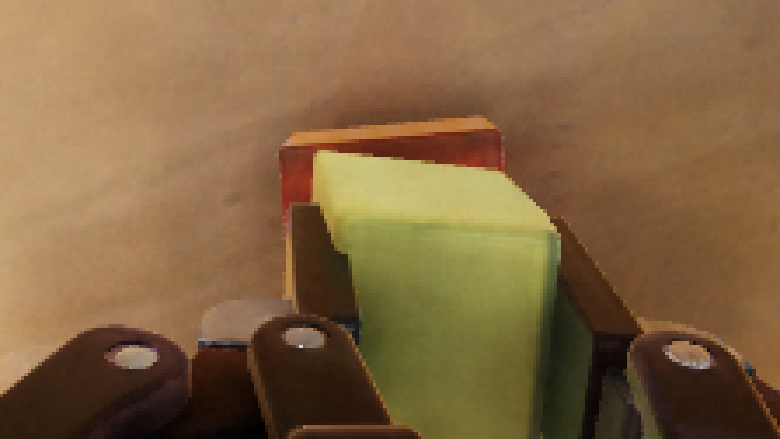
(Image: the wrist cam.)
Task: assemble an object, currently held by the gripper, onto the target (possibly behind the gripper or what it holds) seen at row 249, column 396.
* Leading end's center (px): (401, 257)
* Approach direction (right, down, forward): [0.14, -0.02, 0.99]
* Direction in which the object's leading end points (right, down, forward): [0.11, -0.21, 0.97]
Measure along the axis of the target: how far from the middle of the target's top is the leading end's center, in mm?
Hard to tell from nearly end-on: probably 0 to 9 mm. A look from the side would settle it.
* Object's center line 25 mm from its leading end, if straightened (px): (407, 293)
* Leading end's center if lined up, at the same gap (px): (398, 257)
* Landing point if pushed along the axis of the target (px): (400, 250)
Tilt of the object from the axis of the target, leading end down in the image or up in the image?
Up
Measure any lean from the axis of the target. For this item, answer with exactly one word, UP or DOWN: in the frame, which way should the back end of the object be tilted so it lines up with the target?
UP
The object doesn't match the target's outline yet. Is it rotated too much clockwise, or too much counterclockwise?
It's rotated too much clockwise.
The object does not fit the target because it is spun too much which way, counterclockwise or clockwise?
clockwise
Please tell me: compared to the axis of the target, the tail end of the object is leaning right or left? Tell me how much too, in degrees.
Right, 2°
